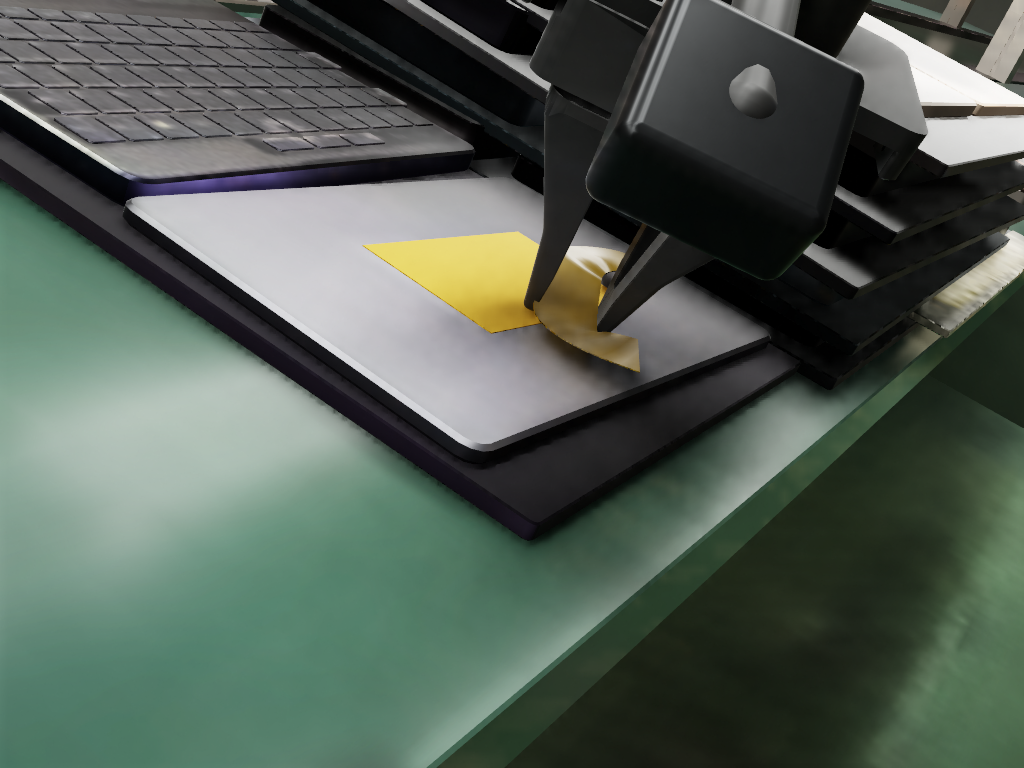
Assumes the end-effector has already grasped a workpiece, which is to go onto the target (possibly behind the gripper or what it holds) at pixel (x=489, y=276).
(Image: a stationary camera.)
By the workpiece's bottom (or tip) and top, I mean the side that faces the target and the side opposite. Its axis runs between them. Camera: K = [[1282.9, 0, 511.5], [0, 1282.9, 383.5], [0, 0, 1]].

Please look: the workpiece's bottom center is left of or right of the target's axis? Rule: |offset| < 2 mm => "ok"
Right
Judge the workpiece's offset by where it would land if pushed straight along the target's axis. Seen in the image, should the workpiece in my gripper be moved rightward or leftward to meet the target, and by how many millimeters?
Leftward, 27.9 mm
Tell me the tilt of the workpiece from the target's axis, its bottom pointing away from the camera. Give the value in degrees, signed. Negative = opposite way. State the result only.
-1
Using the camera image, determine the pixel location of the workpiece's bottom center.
(581, 299)
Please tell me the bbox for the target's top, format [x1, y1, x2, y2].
[117, 175, 766, 450]
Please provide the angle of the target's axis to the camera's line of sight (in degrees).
71 degrees
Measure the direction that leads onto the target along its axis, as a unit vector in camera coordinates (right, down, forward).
[-0.38, 0.84, 0.39]
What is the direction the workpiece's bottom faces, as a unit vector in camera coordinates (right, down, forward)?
[-0.27, 0.89, 0.37]
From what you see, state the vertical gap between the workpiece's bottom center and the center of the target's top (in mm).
4.6 mm
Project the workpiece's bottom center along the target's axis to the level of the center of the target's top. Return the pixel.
(575, 312)
